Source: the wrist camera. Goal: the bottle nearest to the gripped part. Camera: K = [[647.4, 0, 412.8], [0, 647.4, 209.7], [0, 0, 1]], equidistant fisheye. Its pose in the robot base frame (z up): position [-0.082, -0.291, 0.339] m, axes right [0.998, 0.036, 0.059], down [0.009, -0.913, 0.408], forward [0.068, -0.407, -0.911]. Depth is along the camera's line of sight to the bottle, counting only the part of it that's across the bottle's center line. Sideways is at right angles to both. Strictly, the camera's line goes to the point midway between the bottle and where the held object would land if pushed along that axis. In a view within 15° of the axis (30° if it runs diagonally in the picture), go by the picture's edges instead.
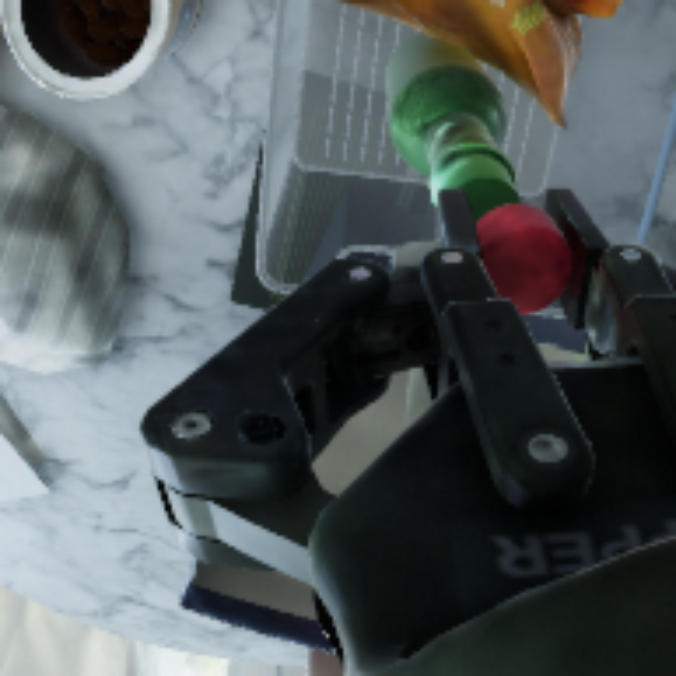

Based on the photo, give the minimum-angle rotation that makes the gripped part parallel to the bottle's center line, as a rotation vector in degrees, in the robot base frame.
[0, 0, 0]

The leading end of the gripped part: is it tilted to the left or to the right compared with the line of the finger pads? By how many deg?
1° left
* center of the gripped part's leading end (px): [513, 247]

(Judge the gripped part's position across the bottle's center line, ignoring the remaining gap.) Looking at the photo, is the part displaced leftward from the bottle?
No

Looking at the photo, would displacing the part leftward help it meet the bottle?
Yes

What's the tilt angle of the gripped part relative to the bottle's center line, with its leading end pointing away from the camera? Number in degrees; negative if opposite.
0
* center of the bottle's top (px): [483, 212]

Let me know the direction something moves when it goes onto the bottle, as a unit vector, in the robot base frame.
[0.00, 0.00, -1.00]
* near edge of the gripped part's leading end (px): [497, 206]
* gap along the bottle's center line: 19 mm

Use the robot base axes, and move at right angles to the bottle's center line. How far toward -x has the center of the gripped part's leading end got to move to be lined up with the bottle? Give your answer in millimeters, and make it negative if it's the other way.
+4
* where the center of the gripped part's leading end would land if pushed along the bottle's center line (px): [499, 214]
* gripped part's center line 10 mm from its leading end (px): [521, 266]
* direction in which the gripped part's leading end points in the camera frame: [-0.07, -0.41, 0.91]
